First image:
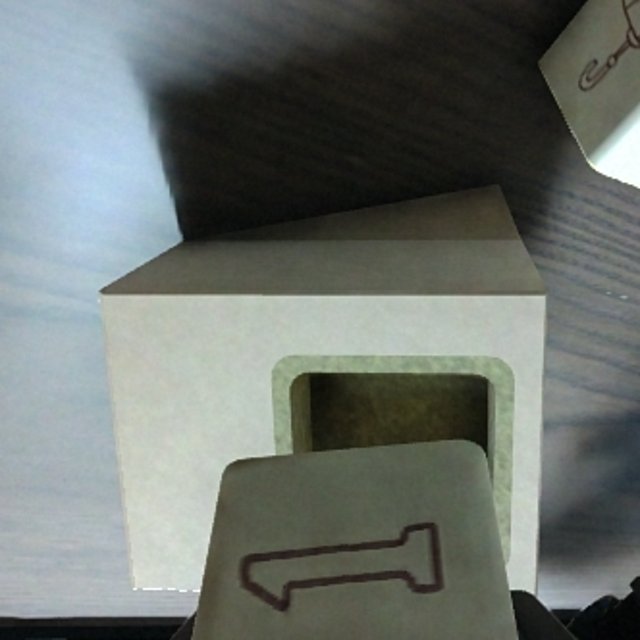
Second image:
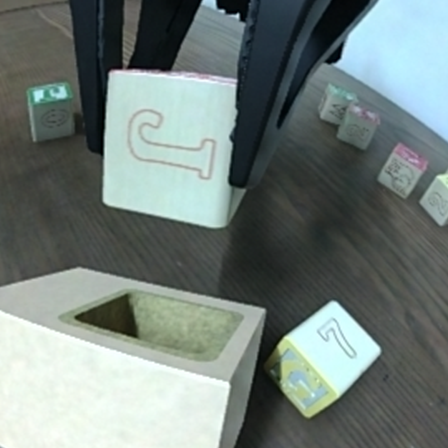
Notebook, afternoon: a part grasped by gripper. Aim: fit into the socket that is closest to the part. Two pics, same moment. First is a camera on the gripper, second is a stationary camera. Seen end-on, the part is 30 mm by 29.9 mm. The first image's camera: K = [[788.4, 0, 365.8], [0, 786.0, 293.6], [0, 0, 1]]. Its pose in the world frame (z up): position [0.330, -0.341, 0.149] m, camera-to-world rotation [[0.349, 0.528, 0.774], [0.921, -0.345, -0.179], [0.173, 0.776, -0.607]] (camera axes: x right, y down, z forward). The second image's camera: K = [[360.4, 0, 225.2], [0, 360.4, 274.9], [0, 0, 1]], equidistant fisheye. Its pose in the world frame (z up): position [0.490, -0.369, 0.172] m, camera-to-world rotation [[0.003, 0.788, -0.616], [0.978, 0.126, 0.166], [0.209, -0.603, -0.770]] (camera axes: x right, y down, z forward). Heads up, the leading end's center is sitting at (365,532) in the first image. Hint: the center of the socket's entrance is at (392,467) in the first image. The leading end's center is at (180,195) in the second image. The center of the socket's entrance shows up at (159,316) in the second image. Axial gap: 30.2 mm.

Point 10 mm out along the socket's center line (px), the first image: (388,499)
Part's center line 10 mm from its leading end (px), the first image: (365,606)
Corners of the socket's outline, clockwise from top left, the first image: (288,371), (496,374), (492,560), (297,553)
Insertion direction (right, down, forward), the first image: [0.09, -0.25, 0.96]
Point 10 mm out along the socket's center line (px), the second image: (164,278)
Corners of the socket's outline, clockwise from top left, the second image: (67,318), (132,290), (235,314), (202,356)
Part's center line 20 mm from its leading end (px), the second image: (189,117)
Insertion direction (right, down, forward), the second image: [-0.16, 0.97, 0.19]
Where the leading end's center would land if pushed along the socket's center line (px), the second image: (164,309)
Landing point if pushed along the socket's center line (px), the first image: (383,429)
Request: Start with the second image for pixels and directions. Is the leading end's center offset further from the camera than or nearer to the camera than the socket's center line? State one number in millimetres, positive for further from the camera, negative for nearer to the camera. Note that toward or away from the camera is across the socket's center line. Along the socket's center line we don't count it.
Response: 7
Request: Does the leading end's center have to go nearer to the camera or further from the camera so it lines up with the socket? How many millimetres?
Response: 7 mm nearer
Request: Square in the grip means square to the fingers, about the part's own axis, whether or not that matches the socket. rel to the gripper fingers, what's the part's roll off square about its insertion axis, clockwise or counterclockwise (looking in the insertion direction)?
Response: counterclockwise
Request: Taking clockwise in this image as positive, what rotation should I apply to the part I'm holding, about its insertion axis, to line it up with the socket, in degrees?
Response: +5°
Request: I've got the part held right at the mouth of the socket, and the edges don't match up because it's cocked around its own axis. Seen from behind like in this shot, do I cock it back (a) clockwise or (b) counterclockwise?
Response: a
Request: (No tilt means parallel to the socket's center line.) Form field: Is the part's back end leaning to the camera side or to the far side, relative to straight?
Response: The back end leans 21° to the camera side.
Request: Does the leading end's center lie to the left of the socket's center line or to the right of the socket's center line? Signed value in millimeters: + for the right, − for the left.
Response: 1
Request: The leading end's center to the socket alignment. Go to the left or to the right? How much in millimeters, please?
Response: 1 mm left
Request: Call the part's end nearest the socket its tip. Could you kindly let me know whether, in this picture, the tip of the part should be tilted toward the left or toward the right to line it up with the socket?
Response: The tip should be tilted toward the left.
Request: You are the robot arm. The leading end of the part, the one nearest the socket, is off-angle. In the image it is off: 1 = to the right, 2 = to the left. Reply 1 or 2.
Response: 1
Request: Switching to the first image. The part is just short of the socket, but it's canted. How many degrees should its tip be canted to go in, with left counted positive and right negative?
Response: -8°
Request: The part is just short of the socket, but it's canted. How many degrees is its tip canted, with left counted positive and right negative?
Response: +8°
